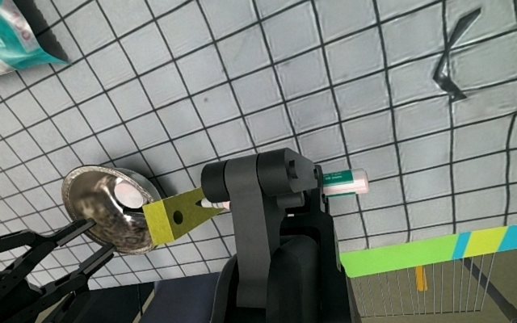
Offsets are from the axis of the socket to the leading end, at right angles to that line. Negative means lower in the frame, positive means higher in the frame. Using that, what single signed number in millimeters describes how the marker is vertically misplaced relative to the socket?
+7.0 mm

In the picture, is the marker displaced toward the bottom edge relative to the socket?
No

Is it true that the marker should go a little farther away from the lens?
Yes

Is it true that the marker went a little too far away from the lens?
No

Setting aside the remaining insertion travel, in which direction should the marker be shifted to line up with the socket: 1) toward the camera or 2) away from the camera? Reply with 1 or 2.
2

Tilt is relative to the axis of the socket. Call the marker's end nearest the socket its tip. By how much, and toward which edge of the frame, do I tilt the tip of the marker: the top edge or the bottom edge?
7° toward the bottom edge

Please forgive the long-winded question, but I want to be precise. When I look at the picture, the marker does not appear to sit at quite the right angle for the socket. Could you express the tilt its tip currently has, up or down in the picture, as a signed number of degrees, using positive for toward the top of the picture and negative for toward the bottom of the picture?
+7°
